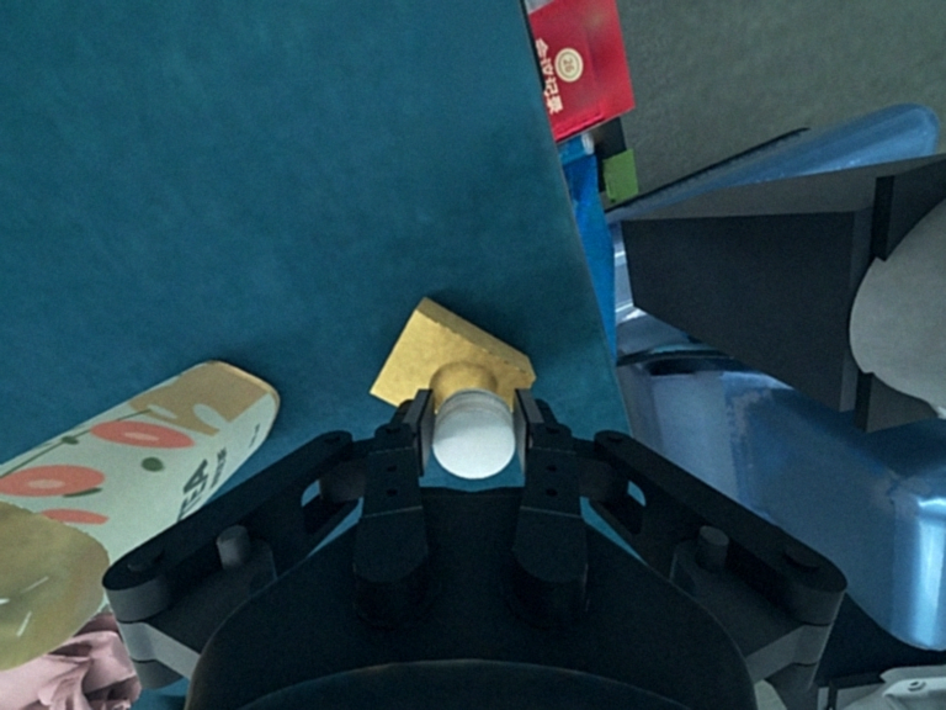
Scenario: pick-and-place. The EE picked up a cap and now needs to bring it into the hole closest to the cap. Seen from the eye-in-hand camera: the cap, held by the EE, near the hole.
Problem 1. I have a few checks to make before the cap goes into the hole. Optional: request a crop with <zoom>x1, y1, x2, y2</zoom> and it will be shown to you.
<zoom>400, 350, 570, 520</zoom>
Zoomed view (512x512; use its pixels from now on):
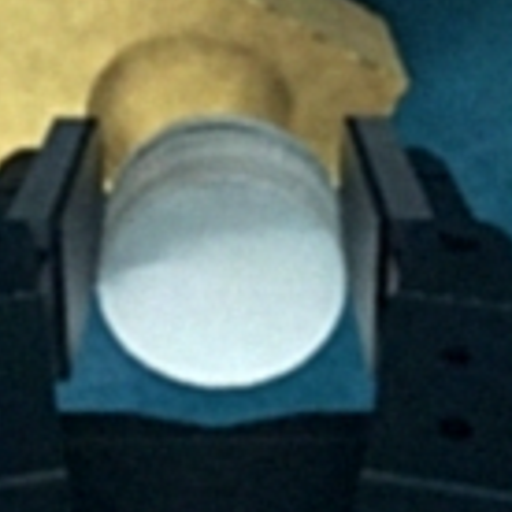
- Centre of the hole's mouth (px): [190, 126]
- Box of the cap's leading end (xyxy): [104, 113, 340, 316]
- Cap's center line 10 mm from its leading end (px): [221, 254]
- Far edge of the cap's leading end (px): [216, 316]
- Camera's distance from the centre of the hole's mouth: 19.7 cm
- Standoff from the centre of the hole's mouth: 35.3 mm
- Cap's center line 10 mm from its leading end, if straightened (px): [221, 254]
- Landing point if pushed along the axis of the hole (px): [223, 119]
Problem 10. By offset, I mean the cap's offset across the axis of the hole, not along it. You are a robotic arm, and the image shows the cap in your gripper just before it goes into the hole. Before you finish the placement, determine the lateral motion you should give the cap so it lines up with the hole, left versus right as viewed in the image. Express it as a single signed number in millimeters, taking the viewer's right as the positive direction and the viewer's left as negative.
-6.4 mm
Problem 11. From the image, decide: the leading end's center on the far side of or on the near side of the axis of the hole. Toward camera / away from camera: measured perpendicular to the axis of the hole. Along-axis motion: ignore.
Near side
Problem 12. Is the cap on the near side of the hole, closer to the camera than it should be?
Yes
